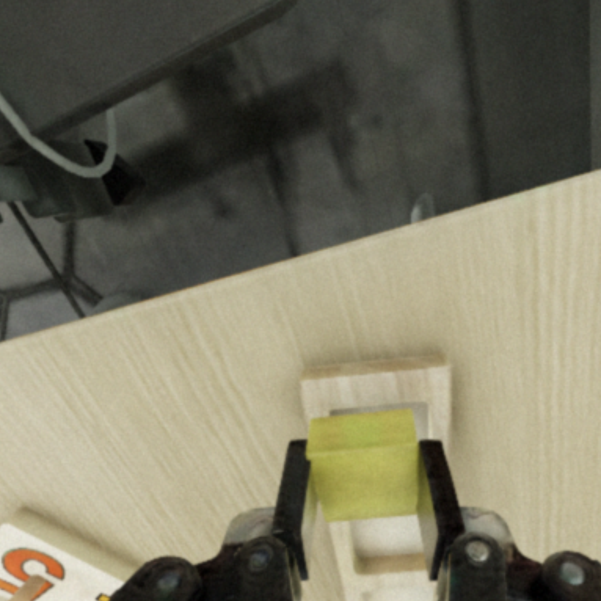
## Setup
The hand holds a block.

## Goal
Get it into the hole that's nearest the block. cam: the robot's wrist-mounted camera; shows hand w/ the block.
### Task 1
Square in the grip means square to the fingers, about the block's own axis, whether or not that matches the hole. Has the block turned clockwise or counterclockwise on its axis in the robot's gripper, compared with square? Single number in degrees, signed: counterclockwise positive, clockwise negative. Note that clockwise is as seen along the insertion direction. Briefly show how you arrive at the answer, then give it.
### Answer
Across its leading end, its midline runs from (319, 454) to (413, 445)
Square in the fingers, that would run from (318, 450) to (413, 449)
So it's rolled about 7° counterclockwise
=> +7
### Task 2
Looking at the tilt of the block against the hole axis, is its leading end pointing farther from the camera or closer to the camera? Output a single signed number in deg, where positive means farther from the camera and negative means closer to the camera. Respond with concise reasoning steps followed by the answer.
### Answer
Leading end at (366, 449)
10 mm back along its center line: (366, 470)
If it were straight, that would be at (366, 466)
The difference has a component of 4.8 px farther from the camera
At about 2.69 px/mm, that's 4.8 / 2.69 = 1.8 mm
Its tail end leans asin(1.8 / 10) = 10° that way, so its leading end points closer to the camera
=> -10
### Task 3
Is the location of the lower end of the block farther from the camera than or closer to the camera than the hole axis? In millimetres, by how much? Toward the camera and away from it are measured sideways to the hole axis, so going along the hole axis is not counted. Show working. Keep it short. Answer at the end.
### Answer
Leading end at (366, 449), hole at (381, 450)
Gap along the axis ≈ 21.8 mm
Pushed straight in, it lands at (365, 419)
Its miss has a component of 32.3 px closer to the camera
Scale that way ≈ 2.3 px/mm
Offset = 32.3 / 2.3 = 14.0 mm
=> Closer, 14.0 mm
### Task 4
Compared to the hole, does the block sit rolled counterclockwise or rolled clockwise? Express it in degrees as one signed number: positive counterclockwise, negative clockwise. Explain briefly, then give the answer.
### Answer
Across its leading end, its midline runs from (319, 454) to (413, 445)
Matched to the hole, that would run from (319, 453) to (413, 445)
So it's rolled about 1° counterclockwise
=> +1
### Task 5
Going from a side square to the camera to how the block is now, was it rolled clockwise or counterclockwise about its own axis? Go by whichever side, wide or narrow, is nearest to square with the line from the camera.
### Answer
Counterclockwise
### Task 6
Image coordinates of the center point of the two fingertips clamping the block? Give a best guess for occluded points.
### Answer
(365, 460)
